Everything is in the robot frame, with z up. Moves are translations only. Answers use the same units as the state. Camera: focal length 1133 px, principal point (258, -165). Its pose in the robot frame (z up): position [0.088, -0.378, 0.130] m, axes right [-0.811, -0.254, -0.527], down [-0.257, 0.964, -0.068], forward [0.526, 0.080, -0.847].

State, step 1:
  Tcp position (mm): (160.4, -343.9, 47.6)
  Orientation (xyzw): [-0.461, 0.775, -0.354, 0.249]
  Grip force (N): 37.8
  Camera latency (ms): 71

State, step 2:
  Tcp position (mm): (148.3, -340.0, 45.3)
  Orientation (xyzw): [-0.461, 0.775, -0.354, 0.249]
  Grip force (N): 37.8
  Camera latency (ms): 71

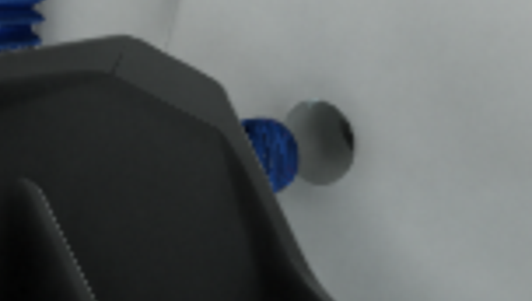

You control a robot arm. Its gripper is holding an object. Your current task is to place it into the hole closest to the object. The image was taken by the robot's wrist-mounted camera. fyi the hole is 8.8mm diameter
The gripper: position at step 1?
(160.4, -343.9, 47.6)
